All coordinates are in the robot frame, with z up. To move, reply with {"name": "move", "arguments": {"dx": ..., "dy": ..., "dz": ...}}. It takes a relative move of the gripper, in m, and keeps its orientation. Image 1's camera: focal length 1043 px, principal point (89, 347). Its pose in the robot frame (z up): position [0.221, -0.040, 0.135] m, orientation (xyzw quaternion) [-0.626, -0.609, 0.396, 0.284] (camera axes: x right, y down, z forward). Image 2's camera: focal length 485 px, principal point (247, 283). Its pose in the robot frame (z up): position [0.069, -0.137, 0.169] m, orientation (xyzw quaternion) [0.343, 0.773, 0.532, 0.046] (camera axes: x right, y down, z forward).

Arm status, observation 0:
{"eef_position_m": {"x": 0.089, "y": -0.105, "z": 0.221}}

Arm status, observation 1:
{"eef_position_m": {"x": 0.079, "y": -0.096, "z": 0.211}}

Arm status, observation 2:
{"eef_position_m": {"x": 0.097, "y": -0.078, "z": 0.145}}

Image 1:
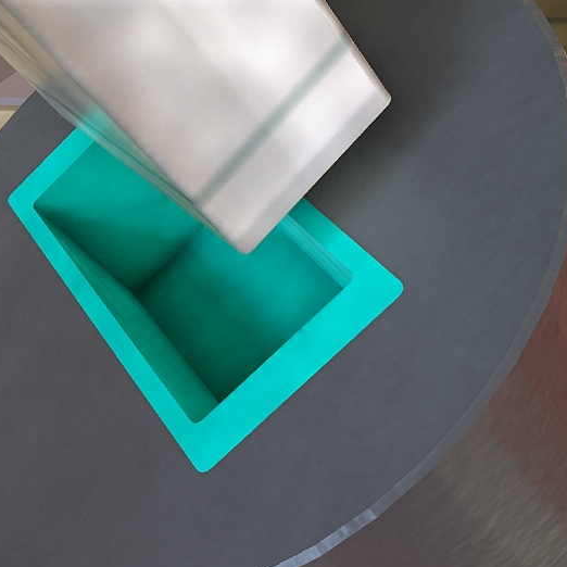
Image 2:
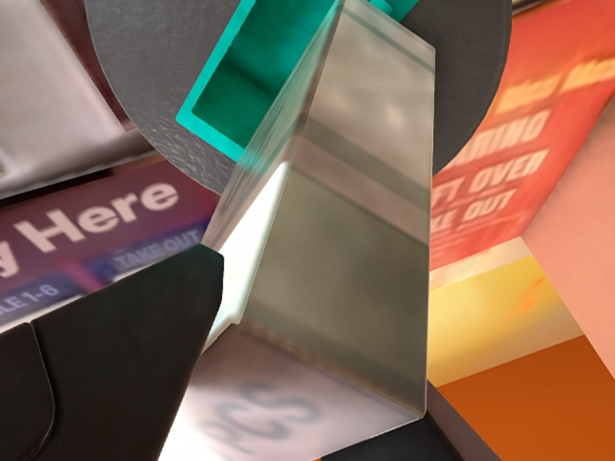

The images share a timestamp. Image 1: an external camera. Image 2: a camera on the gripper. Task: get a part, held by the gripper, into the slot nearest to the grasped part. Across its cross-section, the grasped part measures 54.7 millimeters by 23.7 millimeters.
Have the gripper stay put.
{"name": "move", "arguments": {"dx": 0.000, "dy": 0.000, "dz": 0.000}}
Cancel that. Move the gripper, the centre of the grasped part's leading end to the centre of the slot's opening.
{"name": "move", "arguments": {"dx": 0.003, "dy": -0.006, "dz": -0.016}}
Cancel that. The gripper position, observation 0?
{"x": 0.089, "y": -0.105, "z": 0.221}
